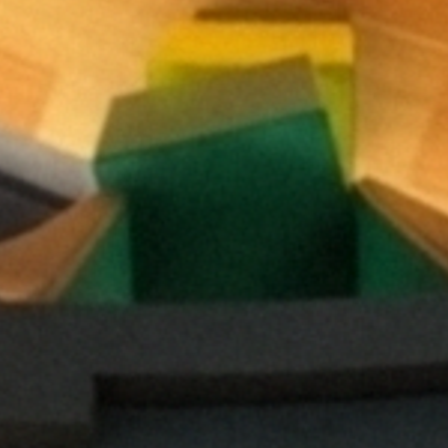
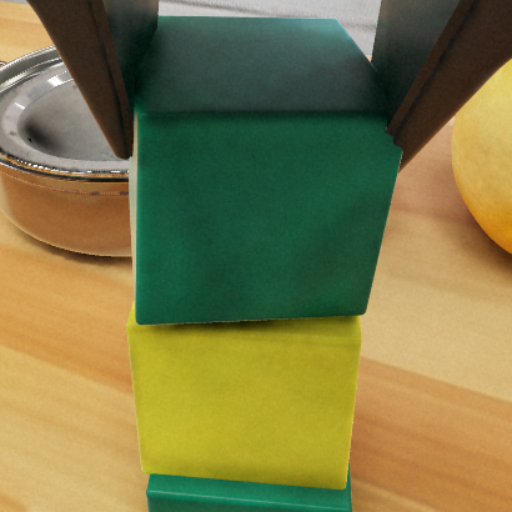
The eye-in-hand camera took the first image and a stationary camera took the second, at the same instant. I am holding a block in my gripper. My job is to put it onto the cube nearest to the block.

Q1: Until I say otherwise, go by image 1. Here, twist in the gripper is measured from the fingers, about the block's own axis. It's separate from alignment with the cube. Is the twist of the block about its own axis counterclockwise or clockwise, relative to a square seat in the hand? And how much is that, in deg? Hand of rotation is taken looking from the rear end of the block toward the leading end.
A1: 13° counterclockwise
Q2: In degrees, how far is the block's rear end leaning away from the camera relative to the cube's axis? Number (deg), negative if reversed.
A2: -1
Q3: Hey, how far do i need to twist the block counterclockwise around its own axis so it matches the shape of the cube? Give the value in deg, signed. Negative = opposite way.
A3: -14
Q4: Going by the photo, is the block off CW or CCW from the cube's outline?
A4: It's off 14° CCW.
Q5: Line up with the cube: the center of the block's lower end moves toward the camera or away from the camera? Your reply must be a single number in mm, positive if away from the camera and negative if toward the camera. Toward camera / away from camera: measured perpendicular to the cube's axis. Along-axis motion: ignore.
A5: -0.7
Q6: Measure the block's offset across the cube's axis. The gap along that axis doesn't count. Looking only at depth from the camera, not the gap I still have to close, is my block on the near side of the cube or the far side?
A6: It's on the far side.
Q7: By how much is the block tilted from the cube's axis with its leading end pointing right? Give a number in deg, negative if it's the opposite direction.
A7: -5
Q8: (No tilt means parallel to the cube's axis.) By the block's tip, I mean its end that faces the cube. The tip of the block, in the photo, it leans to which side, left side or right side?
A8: left
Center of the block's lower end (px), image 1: (234, 166)
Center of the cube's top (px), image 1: (248, 160)
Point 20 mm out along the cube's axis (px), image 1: (238, 209)
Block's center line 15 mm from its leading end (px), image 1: (235, 202)
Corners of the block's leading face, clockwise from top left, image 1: (109, 95), (309, 49), (357, 230), (161, 274)
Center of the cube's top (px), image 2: (249, 258)
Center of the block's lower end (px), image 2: (235, 249)
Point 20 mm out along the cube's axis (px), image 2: (249, 133)
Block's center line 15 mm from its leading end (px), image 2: (245, 157)
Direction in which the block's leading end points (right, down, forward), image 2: [-0.06, 0.86, 0.51]
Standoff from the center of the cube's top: 1.7 mm
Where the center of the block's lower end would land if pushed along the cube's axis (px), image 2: (235, 258)
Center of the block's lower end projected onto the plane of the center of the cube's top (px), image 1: (235, 162)
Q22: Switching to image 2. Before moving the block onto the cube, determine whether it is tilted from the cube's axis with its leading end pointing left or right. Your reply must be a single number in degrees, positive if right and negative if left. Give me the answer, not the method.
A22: -5
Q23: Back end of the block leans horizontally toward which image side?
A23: Right
